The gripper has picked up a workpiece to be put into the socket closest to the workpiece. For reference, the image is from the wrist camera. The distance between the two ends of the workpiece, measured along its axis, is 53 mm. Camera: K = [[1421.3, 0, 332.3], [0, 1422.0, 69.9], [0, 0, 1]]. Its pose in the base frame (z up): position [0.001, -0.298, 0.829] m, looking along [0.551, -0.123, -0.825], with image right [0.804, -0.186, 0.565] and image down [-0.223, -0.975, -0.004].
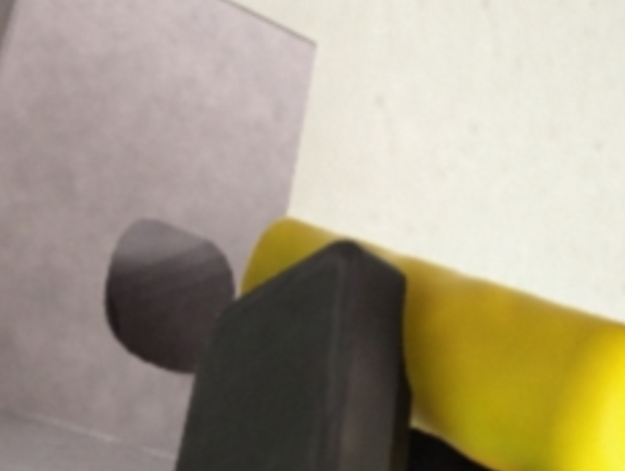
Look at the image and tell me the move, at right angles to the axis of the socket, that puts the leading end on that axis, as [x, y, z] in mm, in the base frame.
[1.3, 2.2, -0.8]
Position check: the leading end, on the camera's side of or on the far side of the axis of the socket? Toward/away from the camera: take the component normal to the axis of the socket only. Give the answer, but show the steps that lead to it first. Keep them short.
Leading end at (286, 283), socket at (172, 295)
Gap along the axis ≈ 22.4 mm
Pushed straight in, it lands at (169, 318)
Its miss has a component of 9.8 px towards the camera
Scale that way ≈ 7.77 px/mm
Offset = 9.8 / 7.77 = 1.3 mm
Final answer: camera's side
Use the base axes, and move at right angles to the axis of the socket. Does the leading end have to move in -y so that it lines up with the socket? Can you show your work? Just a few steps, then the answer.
Move down in the image ≈ -2.4 mm, along [-0.04, -0.96, 0.27]
Move away from the camera ≈ 1.3 mm, along [0.99, -0.07, -0.12]
y: -2.4 × -0.96 + 1.3 × -0.07 = 2.2 mm
Final answer: no
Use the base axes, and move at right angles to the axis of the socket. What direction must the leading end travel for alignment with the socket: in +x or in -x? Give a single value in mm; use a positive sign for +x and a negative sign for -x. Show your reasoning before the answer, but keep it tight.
Move down in the image ≈ -2.4 mm, along [-0.04, -0.96, 0.27]
Move away from the camera ≈ 1.3 mm, along [0.99, -0.07, -0.12]
x: -2.4 × -0.04 + 1.3 × 0.99 = 1.4 mm
Final answer: 1.4
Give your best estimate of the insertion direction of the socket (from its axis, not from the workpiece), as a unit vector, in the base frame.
[-0.13, -0.26, -0.96]
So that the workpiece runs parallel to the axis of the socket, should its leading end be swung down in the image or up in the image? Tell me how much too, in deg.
18 degrees down
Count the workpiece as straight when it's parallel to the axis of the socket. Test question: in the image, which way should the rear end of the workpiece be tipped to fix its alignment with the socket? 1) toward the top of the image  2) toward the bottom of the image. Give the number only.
1
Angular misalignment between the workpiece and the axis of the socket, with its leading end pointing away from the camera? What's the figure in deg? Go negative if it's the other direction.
13
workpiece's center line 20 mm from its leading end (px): (392, 328)
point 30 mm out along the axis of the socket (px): (335, 241)
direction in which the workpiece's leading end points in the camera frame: [-0.49, -0.06, 0.87]
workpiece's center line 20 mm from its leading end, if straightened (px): (417, 243)
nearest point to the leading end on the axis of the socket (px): (289, 256)
